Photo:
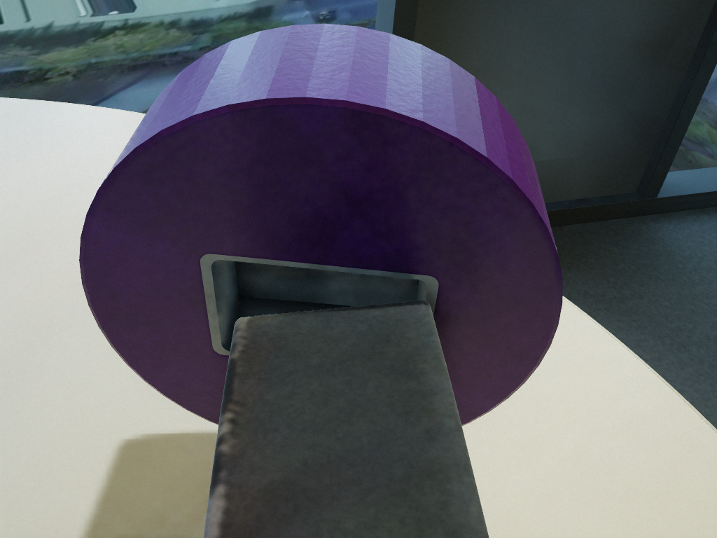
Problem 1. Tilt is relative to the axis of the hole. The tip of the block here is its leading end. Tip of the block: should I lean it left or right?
Right.
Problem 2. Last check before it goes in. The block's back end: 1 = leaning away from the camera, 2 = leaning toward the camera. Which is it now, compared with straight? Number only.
2
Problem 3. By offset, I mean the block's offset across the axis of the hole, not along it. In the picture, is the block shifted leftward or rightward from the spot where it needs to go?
It's shifted rightward.
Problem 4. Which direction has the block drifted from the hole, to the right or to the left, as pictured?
It has drifted to the right.
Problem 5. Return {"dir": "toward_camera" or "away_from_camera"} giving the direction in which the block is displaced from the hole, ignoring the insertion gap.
{"dir": "away_from_camera"}
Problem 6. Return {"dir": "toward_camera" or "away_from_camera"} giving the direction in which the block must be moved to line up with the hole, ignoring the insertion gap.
{"dir": "toward_camera"}
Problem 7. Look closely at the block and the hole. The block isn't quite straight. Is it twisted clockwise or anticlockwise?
anticlockwise
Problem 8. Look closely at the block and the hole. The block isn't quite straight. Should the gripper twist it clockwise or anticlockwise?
clockwise
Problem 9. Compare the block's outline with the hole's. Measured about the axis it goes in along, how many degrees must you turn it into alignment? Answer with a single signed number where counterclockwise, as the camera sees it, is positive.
-9 degrees
